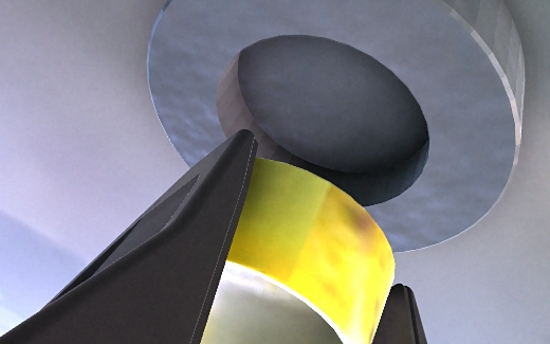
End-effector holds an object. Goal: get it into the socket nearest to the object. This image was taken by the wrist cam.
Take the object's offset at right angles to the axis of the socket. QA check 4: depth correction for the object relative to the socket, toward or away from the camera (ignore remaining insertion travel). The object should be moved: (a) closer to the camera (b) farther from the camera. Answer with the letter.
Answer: a
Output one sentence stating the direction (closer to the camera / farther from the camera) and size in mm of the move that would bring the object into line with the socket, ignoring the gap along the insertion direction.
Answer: Move it 5.2 mm closer to the camera.
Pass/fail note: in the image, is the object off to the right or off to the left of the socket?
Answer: Off to the right
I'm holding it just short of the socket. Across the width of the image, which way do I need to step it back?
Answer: To the left.
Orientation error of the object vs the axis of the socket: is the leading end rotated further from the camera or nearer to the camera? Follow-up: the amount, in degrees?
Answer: Nearer, 1°
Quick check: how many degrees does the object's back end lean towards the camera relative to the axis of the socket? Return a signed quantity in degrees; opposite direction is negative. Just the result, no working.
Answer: -1
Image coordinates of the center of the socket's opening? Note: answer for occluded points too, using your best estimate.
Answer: x=318, y=130
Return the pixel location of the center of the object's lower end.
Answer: x=283, y=237
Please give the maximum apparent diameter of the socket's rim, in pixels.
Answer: 223 px
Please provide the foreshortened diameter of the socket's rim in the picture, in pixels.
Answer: 159 px
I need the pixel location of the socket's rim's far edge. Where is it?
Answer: x=289, y=194
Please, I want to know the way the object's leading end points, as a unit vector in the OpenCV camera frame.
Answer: [0.32, -0.63, 0.71]
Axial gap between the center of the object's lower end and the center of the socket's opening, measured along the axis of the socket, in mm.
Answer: 21.5 mm
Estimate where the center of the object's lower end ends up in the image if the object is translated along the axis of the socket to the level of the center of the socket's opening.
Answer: x=320, y=152
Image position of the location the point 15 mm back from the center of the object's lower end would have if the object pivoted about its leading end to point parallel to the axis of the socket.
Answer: x=249, y=314
